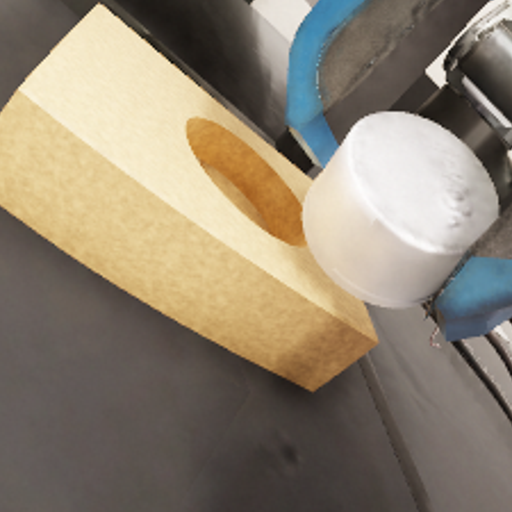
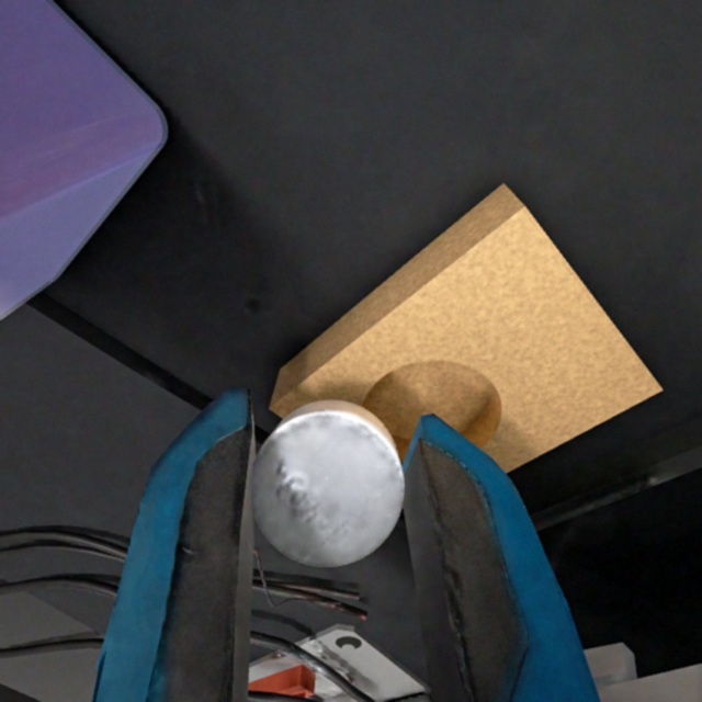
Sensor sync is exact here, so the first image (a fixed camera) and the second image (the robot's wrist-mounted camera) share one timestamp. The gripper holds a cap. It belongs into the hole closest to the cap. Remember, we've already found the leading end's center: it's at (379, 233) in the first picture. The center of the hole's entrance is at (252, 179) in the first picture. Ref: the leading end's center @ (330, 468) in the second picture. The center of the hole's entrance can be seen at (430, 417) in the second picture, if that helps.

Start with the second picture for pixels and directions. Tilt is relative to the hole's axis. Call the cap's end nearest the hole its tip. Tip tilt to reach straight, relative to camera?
35.1° toward the camera.
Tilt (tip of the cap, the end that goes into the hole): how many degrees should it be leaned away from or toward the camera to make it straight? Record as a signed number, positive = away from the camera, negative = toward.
-35.1°
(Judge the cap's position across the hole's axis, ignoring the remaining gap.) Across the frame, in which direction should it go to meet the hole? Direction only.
right
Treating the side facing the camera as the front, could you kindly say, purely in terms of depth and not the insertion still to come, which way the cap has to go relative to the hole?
Toward the front
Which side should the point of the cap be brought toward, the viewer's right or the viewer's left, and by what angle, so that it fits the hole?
The viewer's right, 3.1°
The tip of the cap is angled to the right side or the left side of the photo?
It is angled to the left side.
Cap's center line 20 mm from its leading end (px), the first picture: (421, 185)
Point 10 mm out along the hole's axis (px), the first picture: (279, 152)
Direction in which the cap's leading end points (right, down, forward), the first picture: [-0.33, 0.66, 0.68]
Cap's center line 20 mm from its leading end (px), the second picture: (326, 486)
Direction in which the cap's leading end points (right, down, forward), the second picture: [0.01, 0.03, 1.00]
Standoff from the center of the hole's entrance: 14.1 mm
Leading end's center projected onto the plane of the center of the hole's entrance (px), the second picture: (334, 434)
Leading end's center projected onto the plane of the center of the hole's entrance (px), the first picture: (337, 269)
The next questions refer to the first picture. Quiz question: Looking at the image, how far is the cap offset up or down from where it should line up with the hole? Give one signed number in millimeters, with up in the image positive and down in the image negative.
-31.2 mm
